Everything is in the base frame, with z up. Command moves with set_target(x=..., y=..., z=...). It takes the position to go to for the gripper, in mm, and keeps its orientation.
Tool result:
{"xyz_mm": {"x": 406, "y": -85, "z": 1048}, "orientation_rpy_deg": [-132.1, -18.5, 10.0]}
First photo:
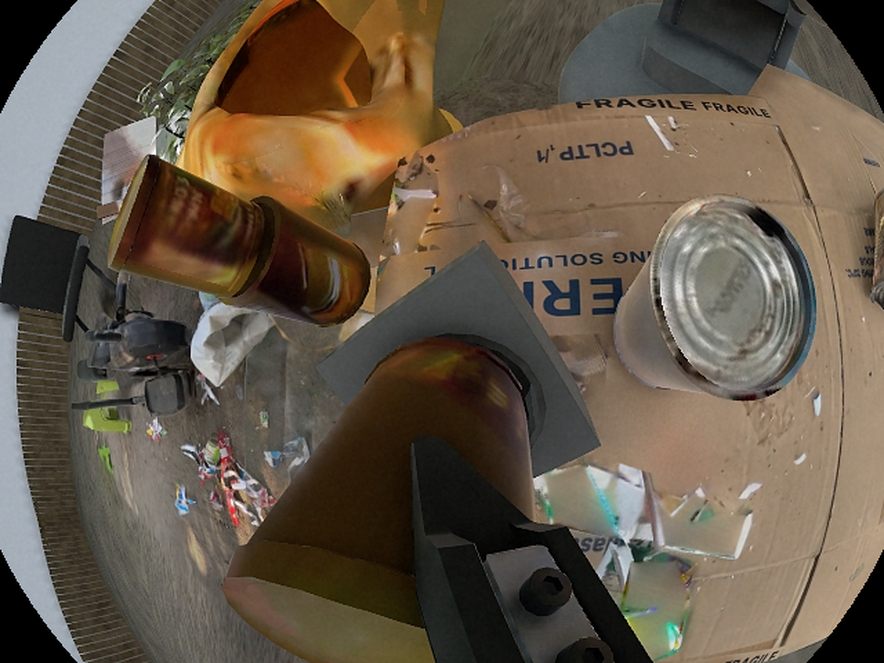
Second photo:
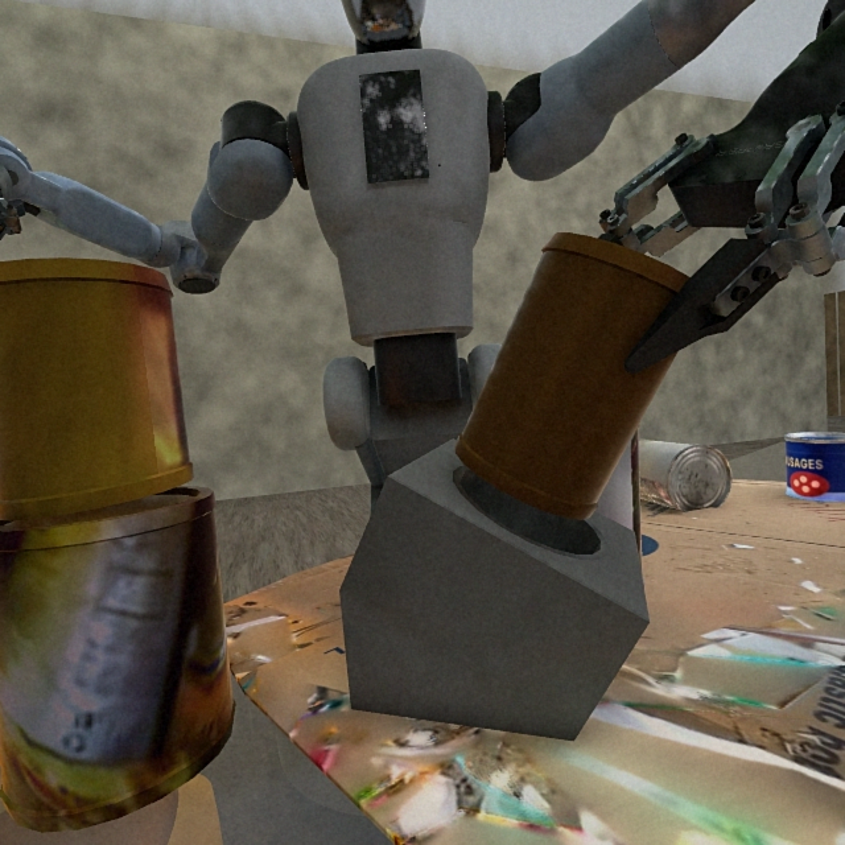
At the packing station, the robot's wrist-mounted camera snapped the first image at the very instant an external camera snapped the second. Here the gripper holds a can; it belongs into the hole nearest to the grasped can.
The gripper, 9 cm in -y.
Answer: set_target(x=406, y=-175, z=1048)
